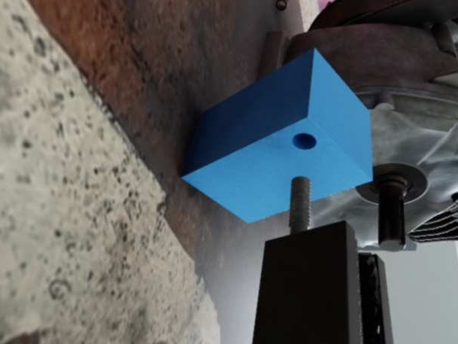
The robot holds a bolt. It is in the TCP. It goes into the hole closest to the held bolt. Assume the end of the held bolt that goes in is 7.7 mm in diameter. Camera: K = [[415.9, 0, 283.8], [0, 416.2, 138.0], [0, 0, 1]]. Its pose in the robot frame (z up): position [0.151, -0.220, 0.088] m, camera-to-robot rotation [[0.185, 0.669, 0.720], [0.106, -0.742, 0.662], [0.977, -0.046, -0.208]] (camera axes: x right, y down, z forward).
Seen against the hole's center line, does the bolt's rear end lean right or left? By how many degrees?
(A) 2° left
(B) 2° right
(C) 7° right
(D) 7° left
B

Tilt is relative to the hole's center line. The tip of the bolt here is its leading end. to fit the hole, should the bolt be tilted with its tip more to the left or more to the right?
right

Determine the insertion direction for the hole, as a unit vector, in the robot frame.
[0.00, 1.00, 0.00]

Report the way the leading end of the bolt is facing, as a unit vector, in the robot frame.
[0.01, 1.00, -0.05]

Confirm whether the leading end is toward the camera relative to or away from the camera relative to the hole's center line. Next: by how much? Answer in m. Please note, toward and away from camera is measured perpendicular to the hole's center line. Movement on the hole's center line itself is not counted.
Away, 0.0086 m

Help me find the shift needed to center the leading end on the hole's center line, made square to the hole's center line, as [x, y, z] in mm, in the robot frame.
[-8.5, 0.0, 1.5]
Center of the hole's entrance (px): [304, 141]
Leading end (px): [301, 182]
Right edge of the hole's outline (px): [316, 142]
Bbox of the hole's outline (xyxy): [291, 133, 316, 149]
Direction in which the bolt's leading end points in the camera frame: [0.06, -0.74, 0.67]
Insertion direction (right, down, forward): [0.11, -0.74, 0.66]
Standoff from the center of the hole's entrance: 0.0136 m
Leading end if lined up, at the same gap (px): [301, 168]
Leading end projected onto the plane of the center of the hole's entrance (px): [303, 155]
